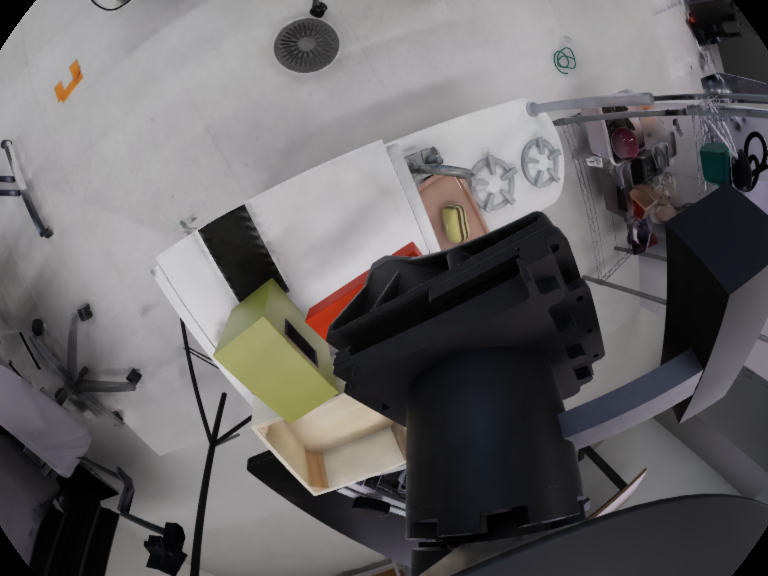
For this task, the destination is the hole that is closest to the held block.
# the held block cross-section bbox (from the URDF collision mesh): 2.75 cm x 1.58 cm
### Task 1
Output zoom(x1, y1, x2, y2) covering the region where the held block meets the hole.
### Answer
zoom(260, 300, 360, 400)
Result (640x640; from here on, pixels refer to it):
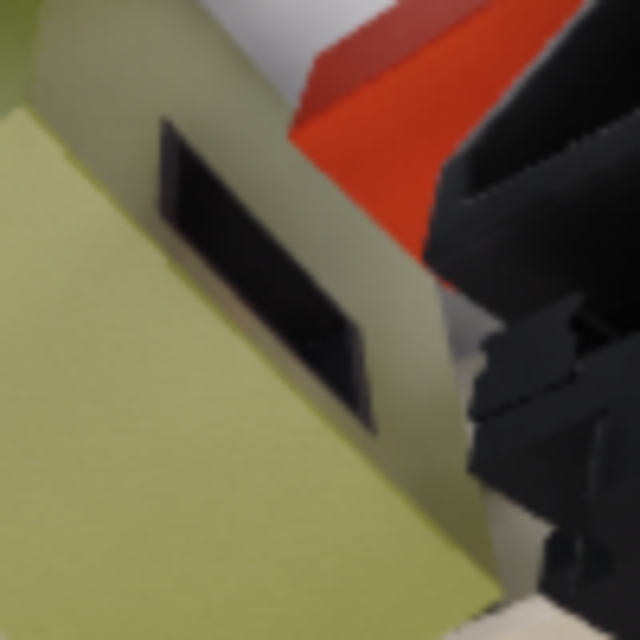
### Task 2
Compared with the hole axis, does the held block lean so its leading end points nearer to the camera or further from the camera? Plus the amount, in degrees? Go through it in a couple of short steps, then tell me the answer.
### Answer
If it were straight, the held block would be seen about 77° from end-on
It's seen about 58° from end-on
Its tail end leans 77 - 58 = 19° nearer to the camera, so its leading end points further from the camera
Answer: further, 19 deg
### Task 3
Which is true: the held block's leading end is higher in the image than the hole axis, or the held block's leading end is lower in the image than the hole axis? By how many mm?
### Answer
higher, 1.8 mm
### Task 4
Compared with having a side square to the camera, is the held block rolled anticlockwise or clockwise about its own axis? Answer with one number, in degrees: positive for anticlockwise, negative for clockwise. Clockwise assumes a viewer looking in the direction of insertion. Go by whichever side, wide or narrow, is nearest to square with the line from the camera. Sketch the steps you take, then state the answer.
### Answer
Across its leading end, its midline runs from (298, 95) to (460, 251)
Square to the camera, that would run from (317, 72) to (444, 277)
So it's rolled about 26° anticlockwise
Answer: 26
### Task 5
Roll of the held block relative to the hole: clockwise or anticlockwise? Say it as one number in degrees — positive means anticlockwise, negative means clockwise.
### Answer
0
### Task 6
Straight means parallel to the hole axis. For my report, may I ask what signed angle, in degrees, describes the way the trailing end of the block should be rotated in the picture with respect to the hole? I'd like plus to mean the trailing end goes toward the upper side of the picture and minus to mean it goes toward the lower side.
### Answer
+3°
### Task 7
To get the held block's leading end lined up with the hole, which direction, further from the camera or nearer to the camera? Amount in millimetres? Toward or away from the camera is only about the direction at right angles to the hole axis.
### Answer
Unclear from this view: probably between 6.0 mm nearer and 5.0 mm further. A closer look or another angle would help.
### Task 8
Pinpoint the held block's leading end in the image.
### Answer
(380, 175)
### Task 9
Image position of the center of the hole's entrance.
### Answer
(266, 275)
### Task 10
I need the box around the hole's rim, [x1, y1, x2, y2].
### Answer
[175, 138, 359, 414]
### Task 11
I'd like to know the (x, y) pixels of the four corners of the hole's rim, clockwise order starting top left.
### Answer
(178, 138), (346, 320), (359, 414), (175, 223)
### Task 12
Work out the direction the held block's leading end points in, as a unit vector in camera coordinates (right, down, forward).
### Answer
[-0.81, 0.50, 0.31]
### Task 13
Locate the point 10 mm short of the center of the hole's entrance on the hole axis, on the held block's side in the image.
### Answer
(332, 228)
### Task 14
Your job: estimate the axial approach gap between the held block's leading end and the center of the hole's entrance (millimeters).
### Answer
19.3 mm
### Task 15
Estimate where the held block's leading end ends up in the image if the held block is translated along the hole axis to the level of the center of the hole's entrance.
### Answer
(250, 268)
